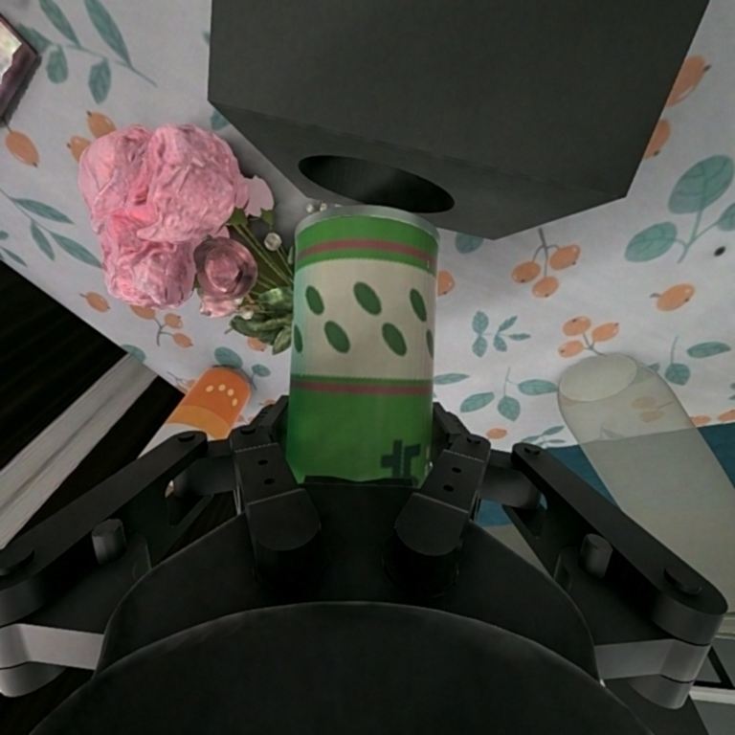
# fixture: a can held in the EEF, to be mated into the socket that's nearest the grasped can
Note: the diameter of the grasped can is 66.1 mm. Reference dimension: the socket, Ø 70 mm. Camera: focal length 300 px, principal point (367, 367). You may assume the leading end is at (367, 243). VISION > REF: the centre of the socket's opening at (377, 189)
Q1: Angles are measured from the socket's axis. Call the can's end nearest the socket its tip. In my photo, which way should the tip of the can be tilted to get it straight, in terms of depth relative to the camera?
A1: Toward the camera
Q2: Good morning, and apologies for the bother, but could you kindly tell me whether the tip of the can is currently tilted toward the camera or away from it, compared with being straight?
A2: Away
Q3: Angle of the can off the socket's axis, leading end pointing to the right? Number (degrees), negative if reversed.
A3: -8.9
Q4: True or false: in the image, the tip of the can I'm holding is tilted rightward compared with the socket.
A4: False
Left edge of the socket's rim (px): (299, 170)
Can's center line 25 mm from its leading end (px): (365, 297)
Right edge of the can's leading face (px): (436, 249)
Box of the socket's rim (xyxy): [298, 155, 454, 213]
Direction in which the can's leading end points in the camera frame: [0.04, -1.00, 0.01]
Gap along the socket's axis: 23.0 mm
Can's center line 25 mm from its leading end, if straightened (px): (356, 297)
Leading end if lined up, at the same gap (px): (366, 243)
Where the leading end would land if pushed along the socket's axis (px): (378, 189)
